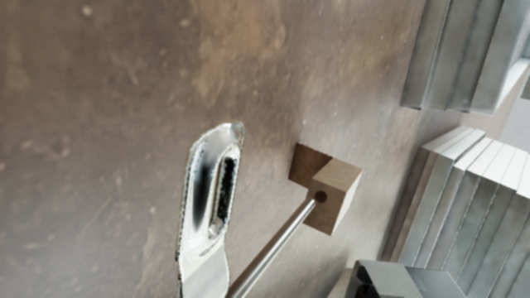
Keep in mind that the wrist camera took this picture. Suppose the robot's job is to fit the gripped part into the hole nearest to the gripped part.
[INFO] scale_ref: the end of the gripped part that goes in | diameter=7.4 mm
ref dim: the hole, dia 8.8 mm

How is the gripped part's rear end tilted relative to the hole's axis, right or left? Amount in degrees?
0°

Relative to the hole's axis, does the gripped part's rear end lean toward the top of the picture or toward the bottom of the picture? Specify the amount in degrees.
3° down

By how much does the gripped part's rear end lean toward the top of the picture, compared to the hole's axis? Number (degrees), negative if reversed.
-3

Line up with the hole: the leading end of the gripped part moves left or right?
Right

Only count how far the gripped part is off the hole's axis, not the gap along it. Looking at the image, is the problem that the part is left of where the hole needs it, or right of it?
It's left of it.

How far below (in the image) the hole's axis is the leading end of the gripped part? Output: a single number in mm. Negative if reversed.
-1.6

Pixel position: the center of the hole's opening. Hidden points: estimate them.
(320,196)

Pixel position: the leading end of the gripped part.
(310,202)

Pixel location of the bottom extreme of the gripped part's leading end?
(310,207)

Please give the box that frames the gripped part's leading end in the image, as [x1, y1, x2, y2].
[304, 196, 315, 207]

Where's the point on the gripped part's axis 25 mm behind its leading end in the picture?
(297,218)

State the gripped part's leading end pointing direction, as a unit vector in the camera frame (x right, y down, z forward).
[0.41, -0.26, 0.87]

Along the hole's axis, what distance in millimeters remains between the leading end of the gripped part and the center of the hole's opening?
16.4 mm

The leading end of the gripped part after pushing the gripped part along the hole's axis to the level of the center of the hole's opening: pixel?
(317,194)

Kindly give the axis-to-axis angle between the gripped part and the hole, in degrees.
3
